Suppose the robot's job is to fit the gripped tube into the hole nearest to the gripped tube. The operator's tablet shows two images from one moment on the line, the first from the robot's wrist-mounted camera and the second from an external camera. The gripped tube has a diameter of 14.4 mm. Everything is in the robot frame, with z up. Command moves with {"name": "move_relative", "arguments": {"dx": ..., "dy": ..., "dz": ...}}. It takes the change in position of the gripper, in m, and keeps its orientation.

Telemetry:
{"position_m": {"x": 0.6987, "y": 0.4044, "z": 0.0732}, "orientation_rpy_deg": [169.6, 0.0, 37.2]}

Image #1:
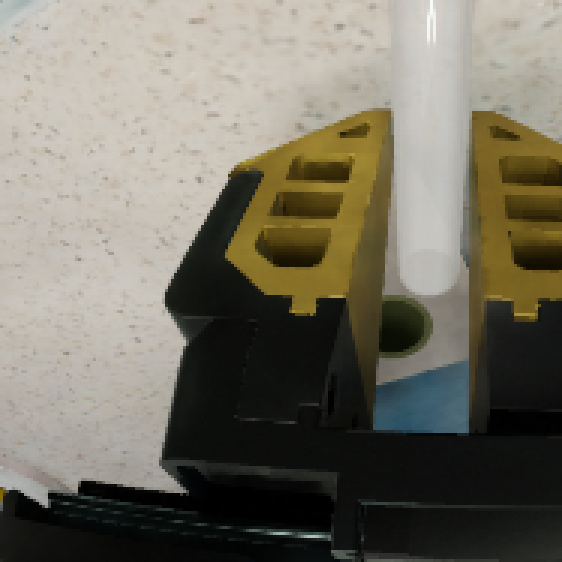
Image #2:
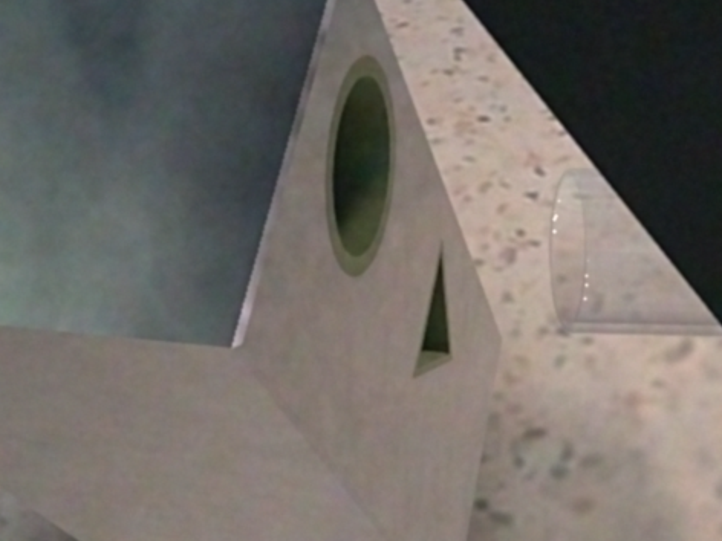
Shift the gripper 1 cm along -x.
{"name": "move_relative", "arguments": {"dx": -0.0100, "dy": 0.0000, "dz": 0.0000}}
